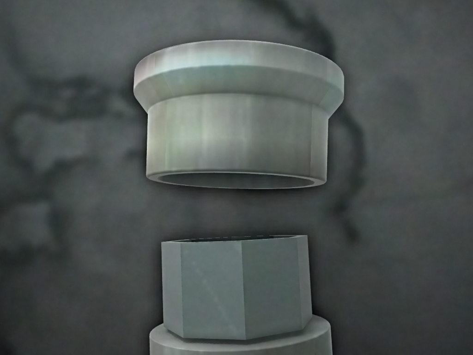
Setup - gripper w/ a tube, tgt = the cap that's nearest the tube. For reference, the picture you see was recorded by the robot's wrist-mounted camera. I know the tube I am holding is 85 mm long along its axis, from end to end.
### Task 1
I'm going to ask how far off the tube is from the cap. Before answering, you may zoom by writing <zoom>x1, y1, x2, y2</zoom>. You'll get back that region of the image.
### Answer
<zoom>110, 65, 400, 355</zoom>
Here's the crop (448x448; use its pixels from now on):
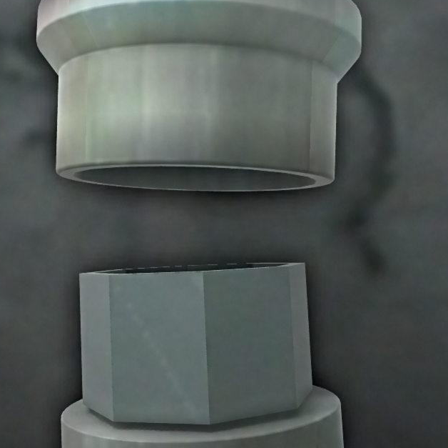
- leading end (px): (193, 267)
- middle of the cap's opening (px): (195, 180)
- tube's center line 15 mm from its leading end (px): (200, 412)
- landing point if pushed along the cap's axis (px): (195, 181)
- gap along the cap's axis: 9.1 mm
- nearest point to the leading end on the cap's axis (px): (192, 267)
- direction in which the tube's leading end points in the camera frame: [-0.05, -0.99, 0.11]
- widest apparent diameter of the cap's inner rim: 242 px
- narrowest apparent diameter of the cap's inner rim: 23 px
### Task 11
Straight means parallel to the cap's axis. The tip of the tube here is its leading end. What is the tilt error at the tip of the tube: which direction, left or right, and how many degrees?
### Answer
Left, 4.5°
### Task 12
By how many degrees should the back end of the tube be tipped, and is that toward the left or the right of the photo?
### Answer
4.5°, toward the left.
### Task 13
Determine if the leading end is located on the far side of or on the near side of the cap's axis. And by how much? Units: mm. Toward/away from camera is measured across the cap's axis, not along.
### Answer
far side, 1.6 mm
